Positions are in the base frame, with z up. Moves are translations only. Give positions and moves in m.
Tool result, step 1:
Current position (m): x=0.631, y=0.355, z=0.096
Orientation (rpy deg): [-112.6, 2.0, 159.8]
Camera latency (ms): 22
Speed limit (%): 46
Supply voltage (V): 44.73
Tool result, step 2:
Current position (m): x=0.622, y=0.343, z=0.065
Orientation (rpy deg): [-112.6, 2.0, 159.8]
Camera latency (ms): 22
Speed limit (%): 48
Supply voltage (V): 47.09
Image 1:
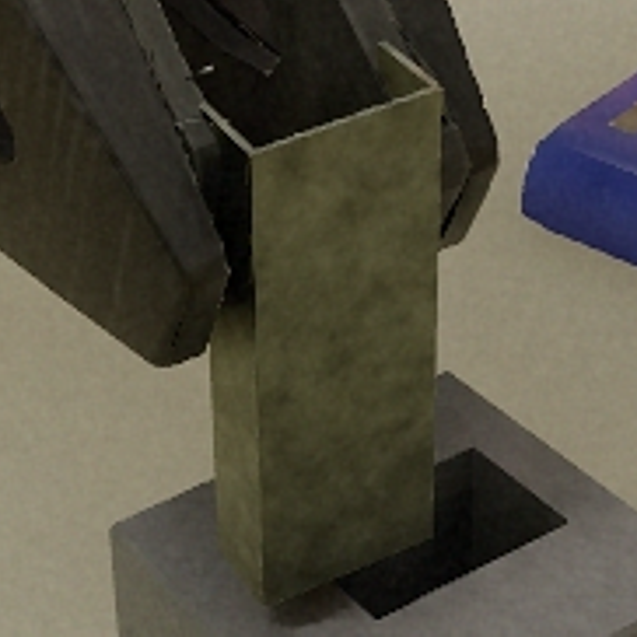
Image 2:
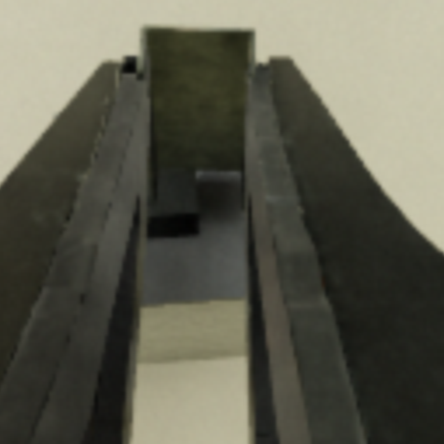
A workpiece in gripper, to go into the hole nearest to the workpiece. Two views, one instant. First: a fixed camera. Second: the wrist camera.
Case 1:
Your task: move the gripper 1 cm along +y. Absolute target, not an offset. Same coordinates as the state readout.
x=0.622, y=0.353, z=0.065
